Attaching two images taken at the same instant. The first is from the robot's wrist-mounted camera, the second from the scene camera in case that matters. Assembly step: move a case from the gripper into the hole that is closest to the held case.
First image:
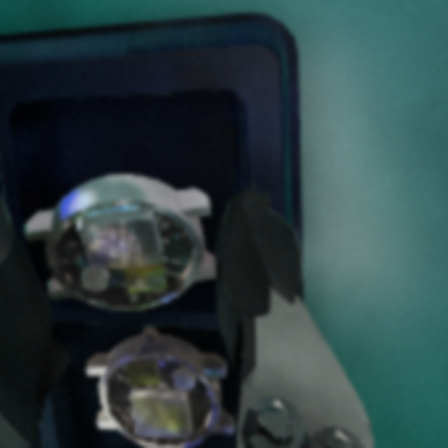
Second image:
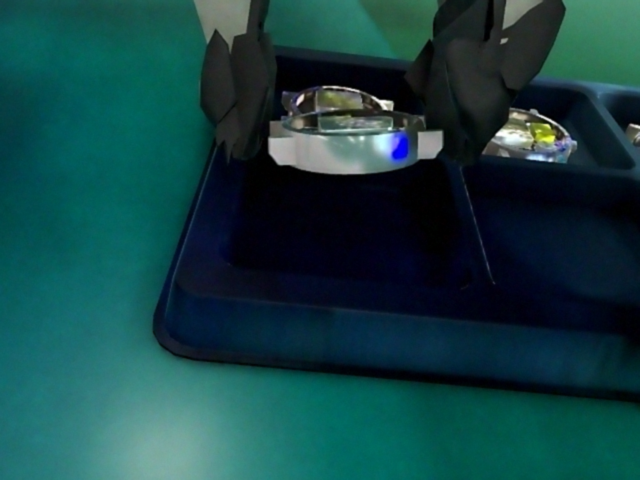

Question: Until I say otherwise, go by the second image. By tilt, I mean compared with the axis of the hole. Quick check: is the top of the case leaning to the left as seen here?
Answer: Yes.

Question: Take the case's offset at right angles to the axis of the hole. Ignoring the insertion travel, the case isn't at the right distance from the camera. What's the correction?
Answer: Move it farther from the camera.

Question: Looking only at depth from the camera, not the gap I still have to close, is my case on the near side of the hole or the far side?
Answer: It's on the near side.

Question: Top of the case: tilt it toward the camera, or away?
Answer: Toward
